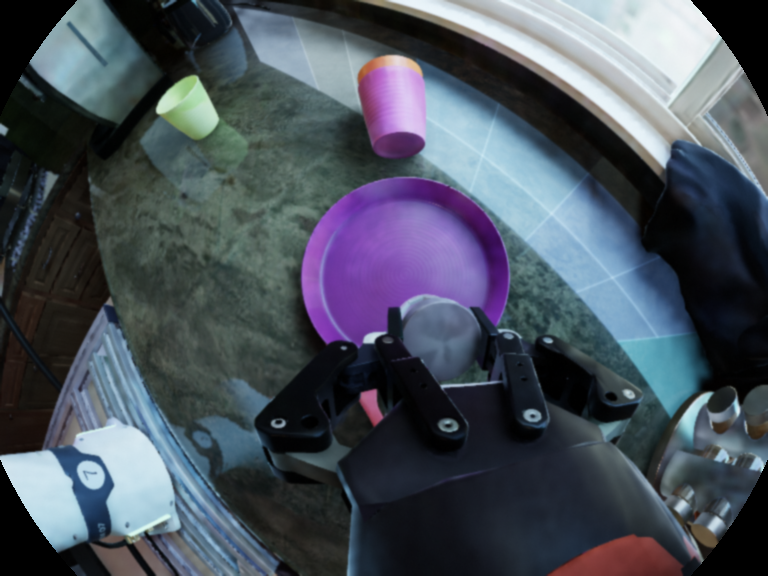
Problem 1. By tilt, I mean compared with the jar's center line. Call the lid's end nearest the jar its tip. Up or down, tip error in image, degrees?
Up 17°
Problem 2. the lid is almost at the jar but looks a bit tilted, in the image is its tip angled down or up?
its tip is angled up.
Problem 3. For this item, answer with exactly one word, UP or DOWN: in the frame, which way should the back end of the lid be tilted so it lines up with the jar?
UP
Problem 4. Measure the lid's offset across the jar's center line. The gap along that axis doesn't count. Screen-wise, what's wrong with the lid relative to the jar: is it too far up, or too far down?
It's too far down on the screen.
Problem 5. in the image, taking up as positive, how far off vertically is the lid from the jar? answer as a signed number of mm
-6 mm
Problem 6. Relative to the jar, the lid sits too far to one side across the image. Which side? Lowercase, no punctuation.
right
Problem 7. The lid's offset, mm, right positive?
5 mm
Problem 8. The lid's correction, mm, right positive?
-5 mm
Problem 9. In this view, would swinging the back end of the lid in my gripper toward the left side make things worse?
No
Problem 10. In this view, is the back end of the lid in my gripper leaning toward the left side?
No
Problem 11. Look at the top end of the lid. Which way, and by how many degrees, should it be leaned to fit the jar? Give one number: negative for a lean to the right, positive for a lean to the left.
+5°
